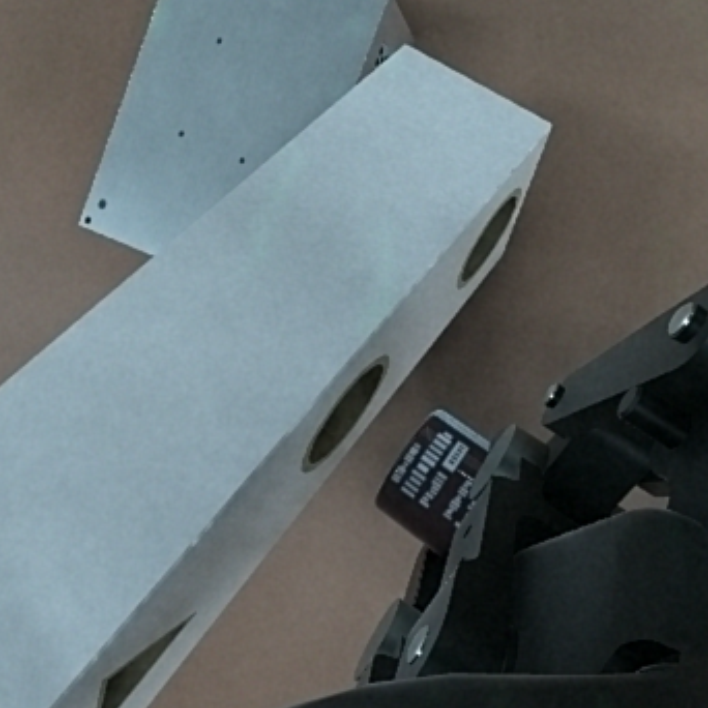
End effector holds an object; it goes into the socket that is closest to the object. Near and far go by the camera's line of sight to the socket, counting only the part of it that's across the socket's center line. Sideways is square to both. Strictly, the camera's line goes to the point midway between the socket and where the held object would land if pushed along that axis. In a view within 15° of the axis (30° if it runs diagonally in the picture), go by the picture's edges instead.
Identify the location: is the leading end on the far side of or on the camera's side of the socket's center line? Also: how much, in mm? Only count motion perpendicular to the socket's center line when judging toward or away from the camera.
Can't tell exactly from this view: probably between 7 mm to the camera's side and 6 mm to the far side. A closer look or another angle would help.
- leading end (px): [406, 455]
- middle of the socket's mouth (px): [347, 413]
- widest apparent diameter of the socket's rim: 122 px
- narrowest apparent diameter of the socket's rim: 25 px
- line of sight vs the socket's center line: 78°
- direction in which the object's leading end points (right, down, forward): [-0.82, -0.53, 0.23]
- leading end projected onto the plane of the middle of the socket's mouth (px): [350, 414]
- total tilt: 1°
